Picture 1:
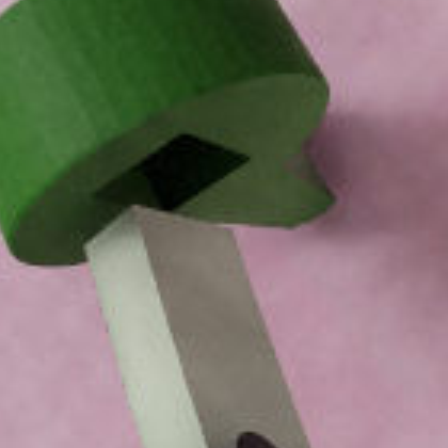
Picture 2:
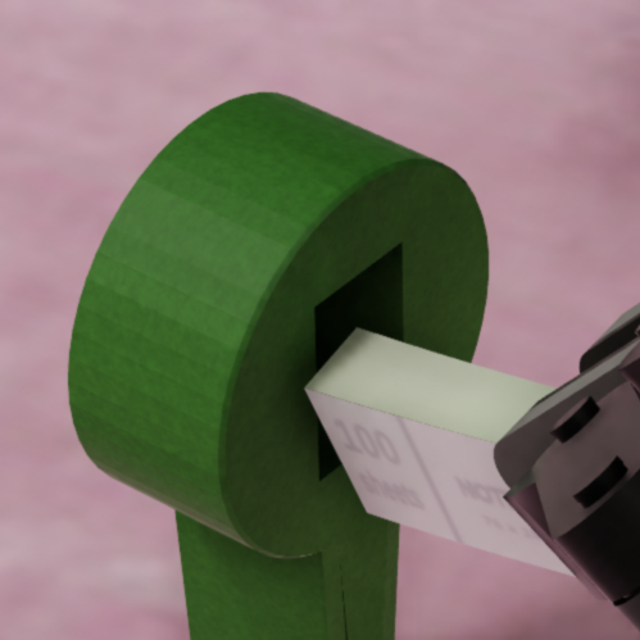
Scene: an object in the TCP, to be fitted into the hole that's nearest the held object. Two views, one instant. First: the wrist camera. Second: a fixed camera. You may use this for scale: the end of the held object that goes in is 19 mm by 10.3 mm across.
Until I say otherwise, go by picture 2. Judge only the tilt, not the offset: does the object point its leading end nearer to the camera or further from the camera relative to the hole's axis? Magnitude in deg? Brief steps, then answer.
If it were straight, the object would be seen about 60° from end-on
It's seen about 49° from end-on
Its rear end leans 60 - 49 = 11° nearer to the camera, so its leading end points further from the camera
Final answer: 11° further
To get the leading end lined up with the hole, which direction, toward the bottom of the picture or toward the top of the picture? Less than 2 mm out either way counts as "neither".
Up
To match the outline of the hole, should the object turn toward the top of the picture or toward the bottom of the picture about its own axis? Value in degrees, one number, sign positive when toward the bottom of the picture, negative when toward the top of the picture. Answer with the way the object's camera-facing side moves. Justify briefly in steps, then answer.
Across its leading end, its midline runs from x=335, y=451 to x=387, y=390
Matched to the hole, that would run from x=332, y=442 to x=391, y=399
So it's rolled about 14° toward the bottom of the picture
Final answer: -14
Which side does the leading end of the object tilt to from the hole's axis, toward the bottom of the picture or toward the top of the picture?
Down
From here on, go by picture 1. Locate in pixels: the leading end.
x=159, y=237
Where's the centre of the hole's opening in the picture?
x=174, y=176
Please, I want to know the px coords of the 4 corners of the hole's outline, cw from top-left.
x=86, y=197, x=183, y=131, x=253, y=158, x=166, y=215
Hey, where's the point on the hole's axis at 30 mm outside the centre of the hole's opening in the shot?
x=286, y=389
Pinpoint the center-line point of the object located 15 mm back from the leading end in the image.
x=196, y=339
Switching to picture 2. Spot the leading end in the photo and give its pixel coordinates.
x=361, y=420
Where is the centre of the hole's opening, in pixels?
x=360, y=362
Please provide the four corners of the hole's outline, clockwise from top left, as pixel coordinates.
x=314, y=307, x=402, y=241, x=404, y=414, x=319, y=481
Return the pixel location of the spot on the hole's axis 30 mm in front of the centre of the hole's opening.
x=581, y=466
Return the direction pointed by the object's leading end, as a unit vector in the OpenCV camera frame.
[-0.70, -0.17, 0.69]
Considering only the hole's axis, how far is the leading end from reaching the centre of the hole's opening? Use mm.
5.2 mm
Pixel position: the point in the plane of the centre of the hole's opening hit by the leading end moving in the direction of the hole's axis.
x=324, y=402
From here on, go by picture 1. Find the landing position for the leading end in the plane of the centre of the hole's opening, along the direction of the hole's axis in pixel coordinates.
x=142, y=203
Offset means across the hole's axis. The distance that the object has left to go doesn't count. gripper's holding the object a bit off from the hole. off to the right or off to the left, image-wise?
to the left
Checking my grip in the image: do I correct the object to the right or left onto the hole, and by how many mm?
Right, 5.4 mm
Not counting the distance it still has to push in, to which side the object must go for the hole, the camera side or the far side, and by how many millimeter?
To the camera side, 3.7 mm.
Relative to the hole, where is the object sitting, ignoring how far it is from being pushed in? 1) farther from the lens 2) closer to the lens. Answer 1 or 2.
1
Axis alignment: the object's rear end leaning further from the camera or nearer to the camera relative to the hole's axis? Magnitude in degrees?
12° nearer
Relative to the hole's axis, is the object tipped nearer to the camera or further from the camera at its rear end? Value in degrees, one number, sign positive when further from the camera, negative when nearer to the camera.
-12
